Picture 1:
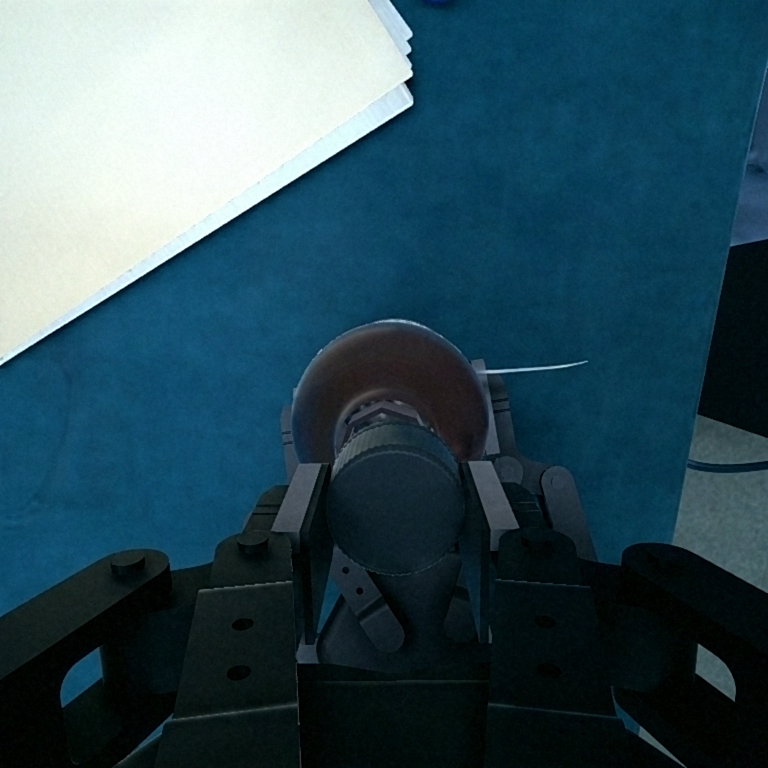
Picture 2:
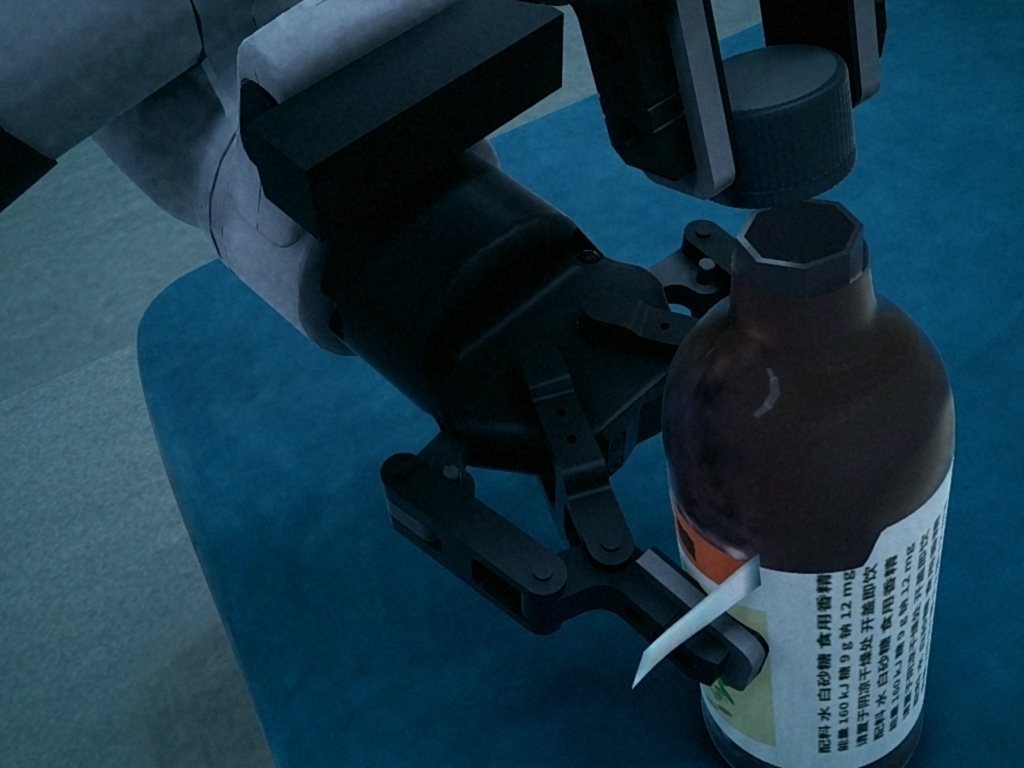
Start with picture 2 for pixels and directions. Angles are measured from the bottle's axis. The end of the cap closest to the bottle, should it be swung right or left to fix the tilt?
It should be swung left.

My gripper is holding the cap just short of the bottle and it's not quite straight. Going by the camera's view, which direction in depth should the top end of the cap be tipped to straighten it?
Toward the camera

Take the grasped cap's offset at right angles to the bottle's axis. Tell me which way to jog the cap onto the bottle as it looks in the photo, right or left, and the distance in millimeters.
Right, 4.1 millimeters
